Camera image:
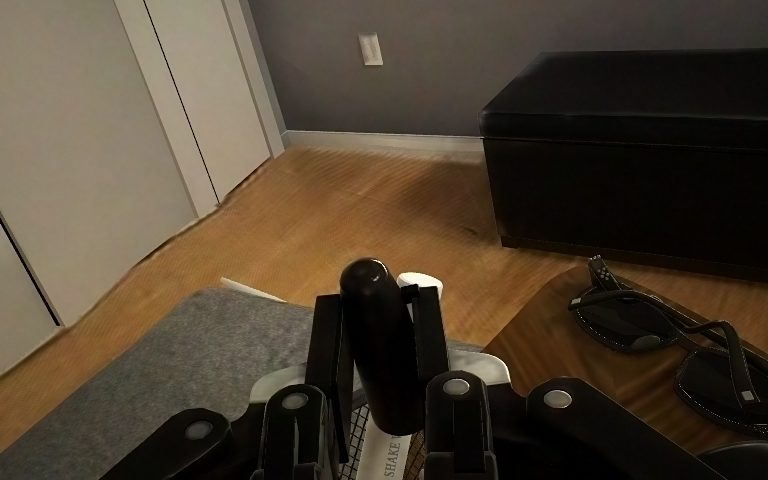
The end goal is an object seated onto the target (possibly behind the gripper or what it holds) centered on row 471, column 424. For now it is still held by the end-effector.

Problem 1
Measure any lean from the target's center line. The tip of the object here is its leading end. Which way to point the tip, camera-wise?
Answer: Toward the camera.
